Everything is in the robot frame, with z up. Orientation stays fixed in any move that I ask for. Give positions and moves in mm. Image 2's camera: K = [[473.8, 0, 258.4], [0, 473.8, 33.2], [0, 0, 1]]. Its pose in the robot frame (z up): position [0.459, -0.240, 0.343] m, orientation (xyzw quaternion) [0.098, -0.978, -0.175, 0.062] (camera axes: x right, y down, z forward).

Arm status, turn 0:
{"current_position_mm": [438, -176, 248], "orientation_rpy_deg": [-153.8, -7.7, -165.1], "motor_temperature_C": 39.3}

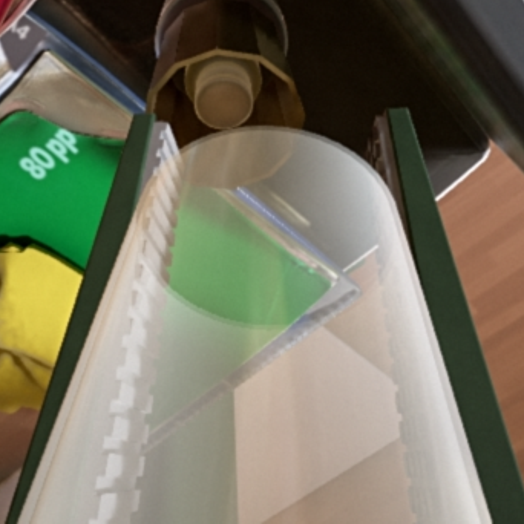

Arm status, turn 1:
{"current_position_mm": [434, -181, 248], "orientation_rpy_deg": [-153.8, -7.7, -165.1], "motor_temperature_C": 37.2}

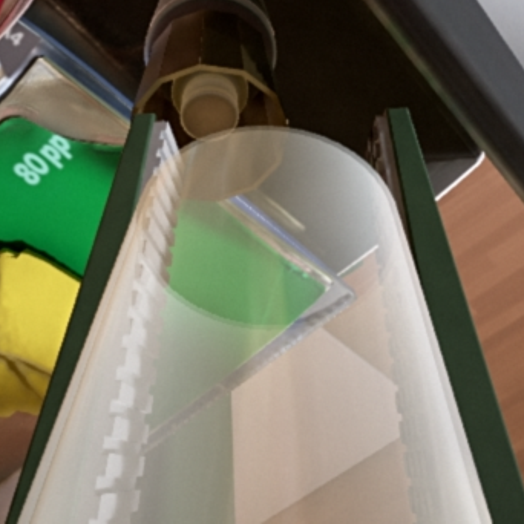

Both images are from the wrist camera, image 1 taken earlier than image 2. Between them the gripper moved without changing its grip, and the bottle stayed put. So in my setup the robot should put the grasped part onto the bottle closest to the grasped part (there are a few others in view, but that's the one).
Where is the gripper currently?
[434, -181, 248]
